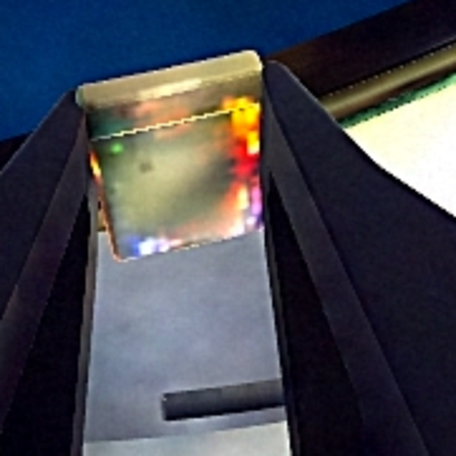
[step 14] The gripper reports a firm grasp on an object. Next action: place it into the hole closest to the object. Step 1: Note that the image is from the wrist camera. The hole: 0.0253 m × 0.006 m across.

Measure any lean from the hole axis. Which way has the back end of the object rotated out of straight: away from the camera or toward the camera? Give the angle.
Toward the camera, 12°
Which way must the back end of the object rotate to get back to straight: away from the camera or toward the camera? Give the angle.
Away from the camera, 12°
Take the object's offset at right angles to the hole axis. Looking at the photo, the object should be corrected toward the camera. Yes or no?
Yes
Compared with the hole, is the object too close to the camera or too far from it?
Too far
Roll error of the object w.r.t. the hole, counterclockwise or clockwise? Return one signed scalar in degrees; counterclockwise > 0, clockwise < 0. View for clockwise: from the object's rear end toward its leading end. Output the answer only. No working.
+8
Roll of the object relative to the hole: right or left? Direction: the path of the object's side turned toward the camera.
Right
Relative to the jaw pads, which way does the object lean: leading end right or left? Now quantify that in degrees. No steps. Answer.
4 deg right
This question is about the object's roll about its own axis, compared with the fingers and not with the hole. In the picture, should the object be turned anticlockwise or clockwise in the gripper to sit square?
clockwise
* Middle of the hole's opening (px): [245, 397]
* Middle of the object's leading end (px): [191, 237]
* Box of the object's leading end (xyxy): [111, 208, 272, 265]
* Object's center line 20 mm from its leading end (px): [178, 148]
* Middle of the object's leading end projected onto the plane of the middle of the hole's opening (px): [204, 331]
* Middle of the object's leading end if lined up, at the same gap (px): [234, 303]
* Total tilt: 12 deg
